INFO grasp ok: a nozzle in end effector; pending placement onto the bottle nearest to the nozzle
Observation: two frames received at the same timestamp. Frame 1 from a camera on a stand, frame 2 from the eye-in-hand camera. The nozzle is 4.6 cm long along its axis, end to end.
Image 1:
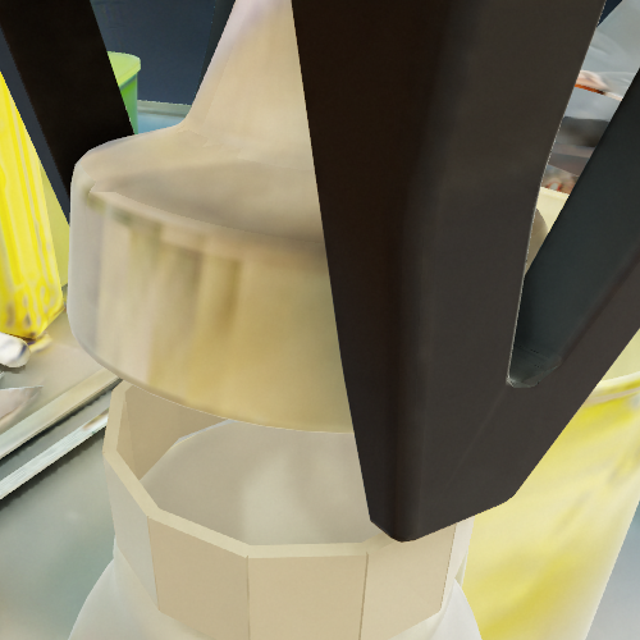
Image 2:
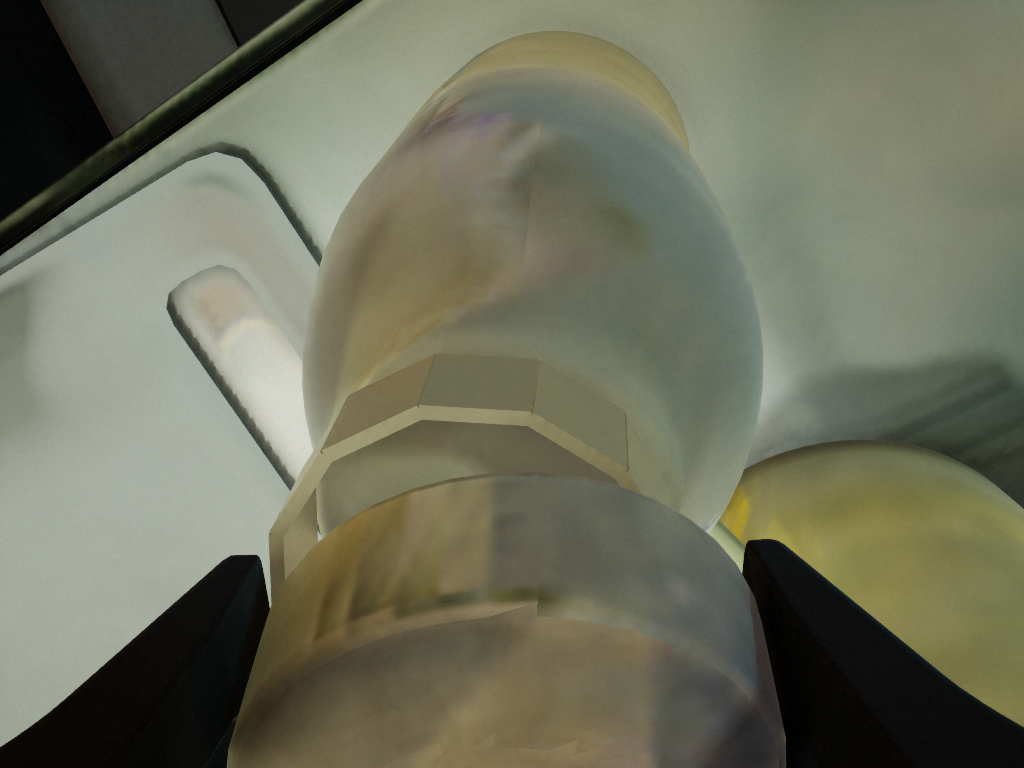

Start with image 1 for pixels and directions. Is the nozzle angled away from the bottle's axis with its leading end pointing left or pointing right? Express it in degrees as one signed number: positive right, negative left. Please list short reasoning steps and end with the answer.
Leading end at (281, 335)
20 mm back along its center line: (302, 137)
If it were straight, that would be at (283, 148)
The difference has a component of 18.8 px right
At about 11.09 px/mm, that's 18.8 / 11.09 = 1.7 mm
Its rear end leans asin(1.7 / 20) = 5° that way, so its leading end points left
Final answer: -5
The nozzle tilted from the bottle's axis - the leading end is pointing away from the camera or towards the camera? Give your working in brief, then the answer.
If it were straight, the nozzle would be seen about 56° from end-on
It's seen about 67° from end-on
Its rear end leans 67 - 56 = 11° away from the camera, so its leading end points towards the camera
Final answer: Towards
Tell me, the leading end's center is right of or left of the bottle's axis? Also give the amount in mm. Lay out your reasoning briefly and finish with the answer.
Leading end at (281, 335), bottle at (289, 414)
Gap along the axis ≈ 6.6 mm
Pushed straight on, it lands at (281, 386)
Its miss has a component of 8.5 px left
Scale that way ≈ 9.53 px/mm
Offset = 8.5 / 9.53 = 0.9 mm
Final answer: Left, 0.9 mm
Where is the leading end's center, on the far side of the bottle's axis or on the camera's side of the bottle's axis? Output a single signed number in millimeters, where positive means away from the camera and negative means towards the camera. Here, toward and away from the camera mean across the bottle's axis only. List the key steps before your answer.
Image 1: leading end at (281, 335), bottle at (289, 414)
Image 2: leading end at (511, 654), bottle at (469, 593)
Let g be the gap along the axis, d the offset away from image 1's camera, and s the offset to the right in image 1
s ≈ -0.9 mm
In image 1 it looks 8.1 mm out along the axis: 0.78 g + 0.63 d = 8.1
In image 2 it looks 4.6 mm across the axis (right is positive): 0.9 d - 0.45 s = 4.6
Solving: g = 6.6 mm, d = 4.7 mm
Final answer: 4.7
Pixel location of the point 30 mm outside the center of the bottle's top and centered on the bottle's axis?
(293, 130)
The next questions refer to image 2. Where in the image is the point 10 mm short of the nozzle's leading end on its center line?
(514, 740)
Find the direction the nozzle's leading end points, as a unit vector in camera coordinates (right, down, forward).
[-0.03, -0.52, 0.85]
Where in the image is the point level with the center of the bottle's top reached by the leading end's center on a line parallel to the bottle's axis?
(516, 614)
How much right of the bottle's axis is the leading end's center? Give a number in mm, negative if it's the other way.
4.6
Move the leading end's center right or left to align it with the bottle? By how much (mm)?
Left, 4.6 mm
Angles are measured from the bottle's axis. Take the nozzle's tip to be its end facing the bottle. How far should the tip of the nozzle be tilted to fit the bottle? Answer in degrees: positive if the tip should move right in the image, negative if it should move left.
+7°
